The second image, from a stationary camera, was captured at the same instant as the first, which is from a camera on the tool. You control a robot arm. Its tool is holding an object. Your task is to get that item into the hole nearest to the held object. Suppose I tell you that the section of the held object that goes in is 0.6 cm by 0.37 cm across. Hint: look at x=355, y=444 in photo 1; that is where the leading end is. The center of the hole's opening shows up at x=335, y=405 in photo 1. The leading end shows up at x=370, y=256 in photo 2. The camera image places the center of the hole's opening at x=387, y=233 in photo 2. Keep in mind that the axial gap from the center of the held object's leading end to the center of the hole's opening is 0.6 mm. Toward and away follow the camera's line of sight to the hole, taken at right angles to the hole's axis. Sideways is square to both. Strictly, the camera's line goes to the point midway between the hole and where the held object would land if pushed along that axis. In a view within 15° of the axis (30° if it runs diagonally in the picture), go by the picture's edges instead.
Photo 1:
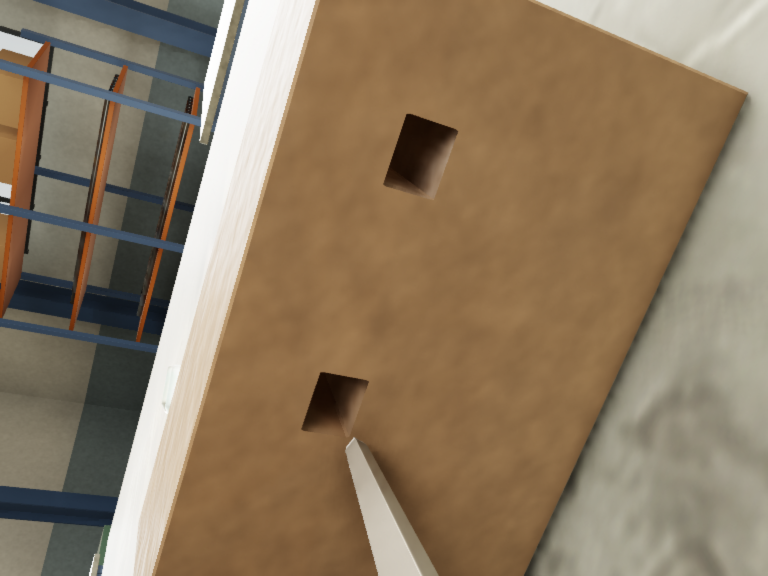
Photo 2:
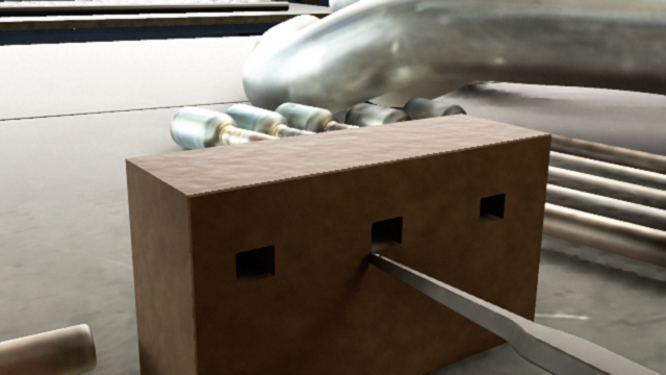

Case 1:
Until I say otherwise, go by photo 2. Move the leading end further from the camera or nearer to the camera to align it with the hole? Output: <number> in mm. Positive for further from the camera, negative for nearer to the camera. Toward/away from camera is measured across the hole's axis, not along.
2.4

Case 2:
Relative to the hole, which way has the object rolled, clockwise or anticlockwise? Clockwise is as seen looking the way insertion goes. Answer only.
clockwise

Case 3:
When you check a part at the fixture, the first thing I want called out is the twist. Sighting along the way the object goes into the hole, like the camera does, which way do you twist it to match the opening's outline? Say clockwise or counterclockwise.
counterclockwise

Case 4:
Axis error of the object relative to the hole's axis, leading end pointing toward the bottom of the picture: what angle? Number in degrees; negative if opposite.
0

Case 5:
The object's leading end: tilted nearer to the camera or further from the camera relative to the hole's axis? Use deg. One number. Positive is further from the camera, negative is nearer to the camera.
0
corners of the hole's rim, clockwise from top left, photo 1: x=320, y=371, x=369, y=380, x=348, y=437, x=300, y=430
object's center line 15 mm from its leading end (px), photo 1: x=379, y=505
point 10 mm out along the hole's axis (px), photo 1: x=348, y=442
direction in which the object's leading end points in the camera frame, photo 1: [-0.26, -0.34, 0.90]
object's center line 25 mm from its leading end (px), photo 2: x=436, y=289
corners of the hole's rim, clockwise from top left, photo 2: x=372, y=222, x=402, y=216, x=401, y=244, x=371, y=251
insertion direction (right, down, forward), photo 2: [-0.57, -0.24, 0.79]
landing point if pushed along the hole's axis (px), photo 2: x=369, y=256
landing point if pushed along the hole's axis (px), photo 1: x=354, y=442
